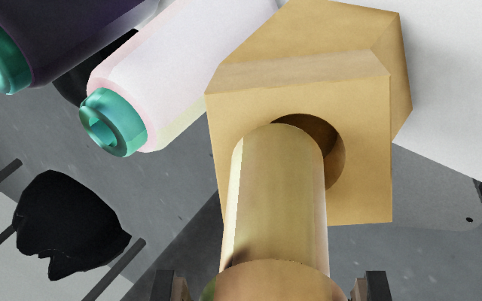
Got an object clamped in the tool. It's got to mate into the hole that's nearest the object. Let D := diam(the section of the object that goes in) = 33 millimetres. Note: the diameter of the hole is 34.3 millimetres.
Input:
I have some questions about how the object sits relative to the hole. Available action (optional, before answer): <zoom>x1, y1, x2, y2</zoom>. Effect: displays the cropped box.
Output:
<zoom>90, 1, 390, 301</zoom>
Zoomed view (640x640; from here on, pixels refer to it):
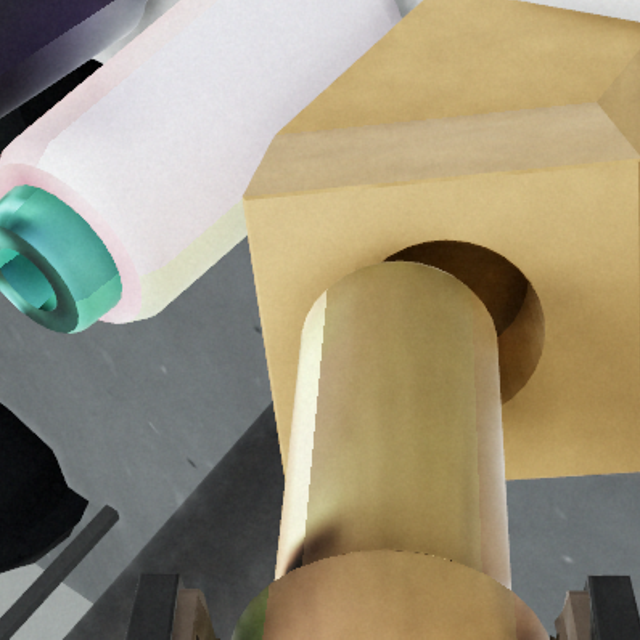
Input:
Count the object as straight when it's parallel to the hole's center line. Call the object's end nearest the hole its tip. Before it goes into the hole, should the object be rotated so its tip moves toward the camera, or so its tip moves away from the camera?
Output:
It should be rotated so its tip moves away from the camera.
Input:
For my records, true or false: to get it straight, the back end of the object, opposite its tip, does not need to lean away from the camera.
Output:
True
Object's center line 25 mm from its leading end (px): (396, 430)
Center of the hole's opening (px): (444, 334)
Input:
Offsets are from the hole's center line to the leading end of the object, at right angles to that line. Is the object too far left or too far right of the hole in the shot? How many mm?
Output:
Left, 7.9 mm
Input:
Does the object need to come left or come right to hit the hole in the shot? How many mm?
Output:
Right, 7.9 mm
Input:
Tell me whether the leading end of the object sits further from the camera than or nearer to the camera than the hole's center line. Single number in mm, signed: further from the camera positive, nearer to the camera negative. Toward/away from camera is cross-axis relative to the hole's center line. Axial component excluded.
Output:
-0.4
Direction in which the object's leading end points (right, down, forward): [0.07, -0.53, 0.85]
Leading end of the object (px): (398, 340)
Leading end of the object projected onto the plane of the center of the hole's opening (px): (399, 332)
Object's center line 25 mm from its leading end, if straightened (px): (396, 406)
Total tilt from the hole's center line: 10°
